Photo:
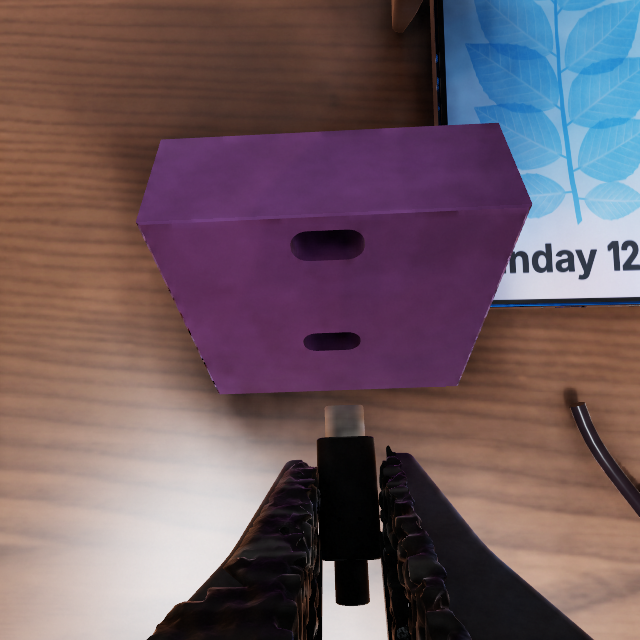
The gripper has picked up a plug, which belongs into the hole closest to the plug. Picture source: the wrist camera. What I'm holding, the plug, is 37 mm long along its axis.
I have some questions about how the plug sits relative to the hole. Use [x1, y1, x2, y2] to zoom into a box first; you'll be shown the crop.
[210, 270, 580, 640]
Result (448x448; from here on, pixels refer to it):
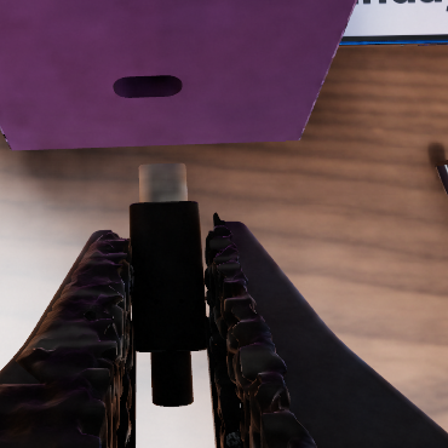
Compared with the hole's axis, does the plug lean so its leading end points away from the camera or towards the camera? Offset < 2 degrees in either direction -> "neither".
Towards
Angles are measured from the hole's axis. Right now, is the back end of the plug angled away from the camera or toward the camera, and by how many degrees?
Away from the camera, 15 degrees
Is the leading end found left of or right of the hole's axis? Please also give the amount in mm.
Right, 2.0 mm
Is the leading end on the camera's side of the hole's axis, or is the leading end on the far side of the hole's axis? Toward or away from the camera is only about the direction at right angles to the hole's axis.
Far side
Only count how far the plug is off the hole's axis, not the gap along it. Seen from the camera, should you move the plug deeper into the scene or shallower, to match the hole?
Shallower
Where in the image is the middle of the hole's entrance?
(147,86)
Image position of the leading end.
(162,164)
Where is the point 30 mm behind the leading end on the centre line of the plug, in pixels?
(170,355)
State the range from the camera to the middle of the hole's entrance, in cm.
10.8 cm
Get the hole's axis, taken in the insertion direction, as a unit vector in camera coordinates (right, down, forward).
[-0.02, -0.81, 0.58]
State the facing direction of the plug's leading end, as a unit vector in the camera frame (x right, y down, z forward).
[-0.03, -0.93, 0.36]
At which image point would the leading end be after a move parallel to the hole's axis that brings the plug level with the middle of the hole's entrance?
(158,91)
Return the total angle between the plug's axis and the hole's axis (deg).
15 degrees
